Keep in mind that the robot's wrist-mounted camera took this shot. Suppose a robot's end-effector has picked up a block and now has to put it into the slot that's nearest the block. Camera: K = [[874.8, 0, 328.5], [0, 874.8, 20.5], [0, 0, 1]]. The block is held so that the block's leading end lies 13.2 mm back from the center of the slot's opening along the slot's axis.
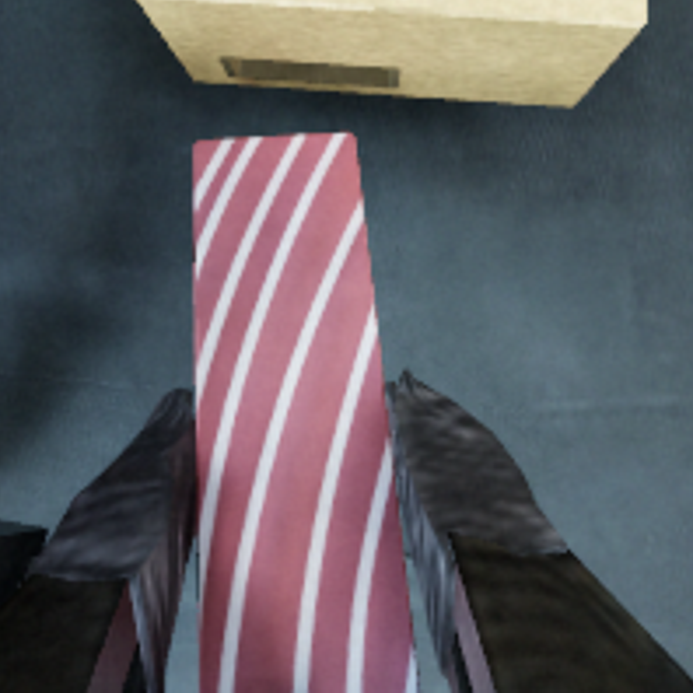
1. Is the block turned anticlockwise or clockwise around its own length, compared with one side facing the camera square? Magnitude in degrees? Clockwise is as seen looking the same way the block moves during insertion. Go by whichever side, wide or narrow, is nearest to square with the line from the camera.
0°
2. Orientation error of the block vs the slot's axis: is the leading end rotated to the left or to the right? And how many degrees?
left, 9°
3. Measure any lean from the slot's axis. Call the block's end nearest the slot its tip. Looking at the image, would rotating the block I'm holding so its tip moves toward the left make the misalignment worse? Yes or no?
Yes
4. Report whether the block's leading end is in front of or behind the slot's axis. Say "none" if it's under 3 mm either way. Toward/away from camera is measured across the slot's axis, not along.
none
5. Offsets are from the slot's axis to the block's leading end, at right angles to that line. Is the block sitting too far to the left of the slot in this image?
Yes
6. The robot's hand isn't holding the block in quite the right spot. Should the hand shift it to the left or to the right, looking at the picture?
It should shift it to the right.
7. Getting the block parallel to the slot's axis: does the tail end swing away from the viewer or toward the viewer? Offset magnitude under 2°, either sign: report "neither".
away
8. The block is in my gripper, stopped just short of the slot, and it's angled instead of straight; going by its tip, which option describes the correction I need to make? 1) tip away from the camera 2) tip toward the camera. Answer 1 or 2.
2
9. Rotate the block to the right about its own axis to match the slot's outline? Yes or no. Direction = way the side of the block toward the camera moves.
no
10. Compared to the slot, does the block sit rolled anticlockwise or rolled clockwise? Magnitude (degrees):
clockwise, 4°
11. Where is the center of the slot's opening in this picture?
(310, 72)
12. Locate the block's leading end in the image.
(274, 147)
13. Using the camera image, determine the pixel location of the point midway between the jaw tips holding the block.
(292, 402)
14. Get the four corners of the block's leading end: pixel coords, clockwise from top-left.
(192, 138), (354, 127), (351, 155), (198, 166)
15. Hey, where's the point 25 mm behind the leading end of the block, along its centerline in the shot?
(284, 303)
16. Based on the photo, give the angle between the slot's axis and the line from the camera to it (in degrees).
74°
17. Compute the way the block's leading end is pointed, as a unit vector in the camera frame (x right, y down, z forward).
[-0.09, -0.81, 0.57]
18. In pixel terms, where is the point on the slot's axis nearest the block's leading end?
(303, 151)
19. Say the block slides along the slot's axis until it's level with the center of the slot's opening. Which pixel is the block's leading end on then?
(282, 68)
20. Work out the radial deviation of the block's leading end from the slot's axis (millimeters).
4.8 mm
